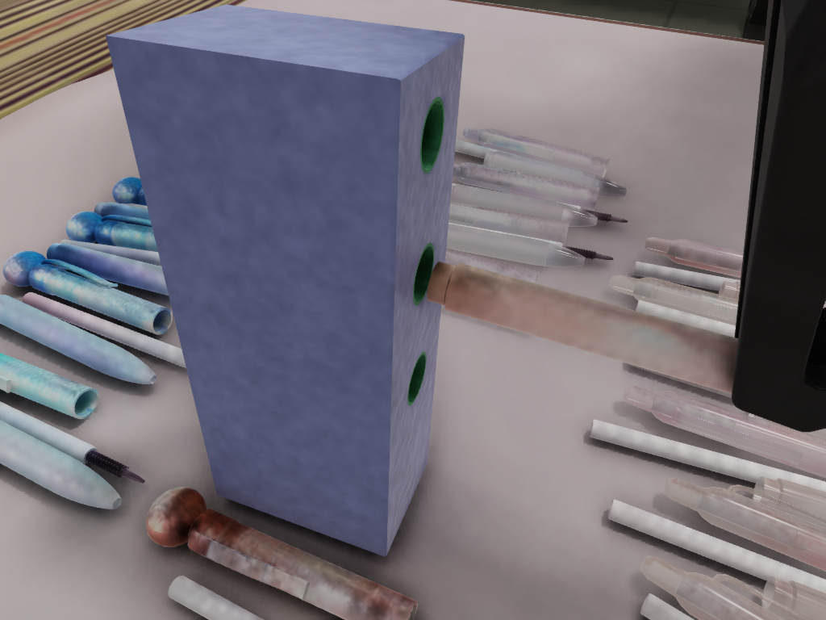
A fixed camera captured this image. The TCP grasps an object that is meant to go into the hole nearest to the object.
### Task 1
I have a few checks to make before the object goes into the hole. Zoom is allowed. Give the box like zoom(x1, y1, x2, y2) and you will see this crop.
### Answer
zoom(350, 130, 600, 380)
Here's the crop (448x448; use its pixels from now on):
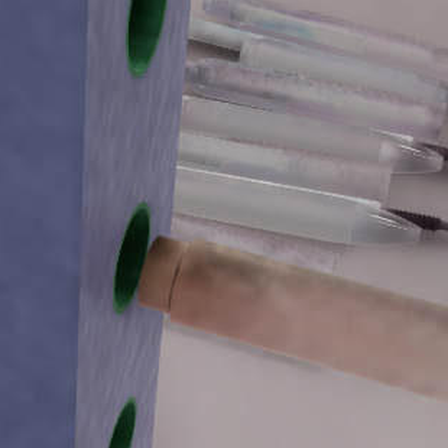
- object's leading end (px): [150, 270]
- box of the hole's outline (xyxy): [114, 208, 149, 307]
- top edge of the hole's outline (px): [144, 207]
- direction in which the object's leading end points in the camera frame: [-0.93, -0.28, 0.25]
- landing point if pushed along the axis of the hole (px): [137, 267]

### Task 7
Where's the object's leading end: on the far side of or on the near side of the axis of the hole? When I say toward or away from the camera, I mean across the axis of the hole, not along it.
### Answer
far side

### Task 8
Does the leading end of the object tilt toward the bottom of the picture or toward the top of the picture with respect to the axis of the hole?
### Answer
up

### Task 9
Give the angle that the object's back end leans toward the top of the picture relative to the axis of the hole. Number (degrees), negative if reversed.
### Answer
-2
